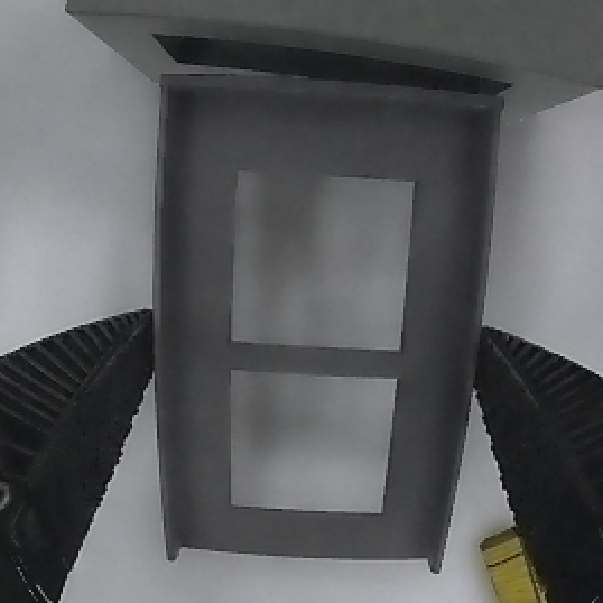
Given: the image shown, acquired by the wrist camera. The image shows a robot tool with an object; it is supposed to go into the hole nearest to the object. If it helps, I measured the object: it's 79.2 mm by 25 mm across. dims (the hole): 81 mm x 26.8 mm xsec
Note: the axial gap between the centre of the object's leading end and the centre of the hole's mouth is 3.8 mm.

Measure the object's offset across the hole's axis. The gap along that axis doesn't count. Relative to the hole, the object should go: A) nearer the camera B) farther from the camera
A
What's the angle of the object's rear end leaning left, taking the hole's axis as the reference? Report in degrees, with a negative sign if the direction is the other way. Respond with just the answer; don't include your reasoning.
-4
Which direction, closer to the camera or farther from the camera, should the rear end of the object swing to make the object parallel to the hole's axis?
Closer
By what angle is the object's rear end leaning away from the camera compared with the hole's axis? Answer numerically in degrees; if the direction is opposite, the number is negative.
4
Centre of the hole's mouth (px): (331, 67)
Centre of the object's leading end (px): (331, 87)
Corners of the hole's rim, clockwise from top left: (150, 33), (514, 84), (478, 104), (177, 63)
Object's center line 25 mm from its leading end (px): (325, 189)
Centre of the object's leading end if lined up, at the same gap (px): (329, 82)
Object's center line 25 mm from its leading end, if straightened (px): (318, 188)
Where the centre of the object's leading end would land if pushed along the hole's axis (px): (333, 73)
